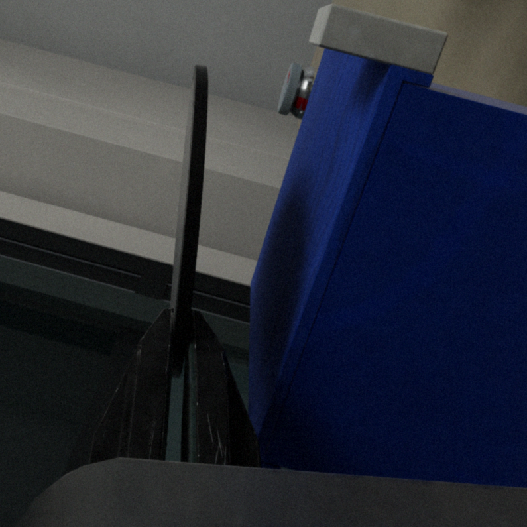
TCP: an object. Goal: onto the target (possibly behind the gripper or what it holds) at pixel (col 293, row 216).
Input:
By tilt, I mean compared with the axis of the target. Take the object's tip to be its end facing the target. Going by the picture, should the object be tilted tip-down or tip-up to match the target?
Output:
tip-down

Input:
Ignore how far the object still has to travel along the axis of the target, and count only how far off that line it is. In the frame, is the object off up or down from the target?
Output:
down

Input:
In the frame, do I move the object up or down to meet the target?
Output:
up

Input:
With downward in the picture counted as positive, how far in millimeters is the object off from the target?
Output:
+10.4 mm

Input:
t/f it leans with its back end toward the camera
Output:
true

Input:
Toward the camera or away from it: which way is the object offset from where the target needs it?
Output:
Toward

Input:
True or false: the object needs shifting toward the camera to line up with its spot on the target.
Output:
False

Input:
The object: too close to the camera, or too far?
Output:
Too close
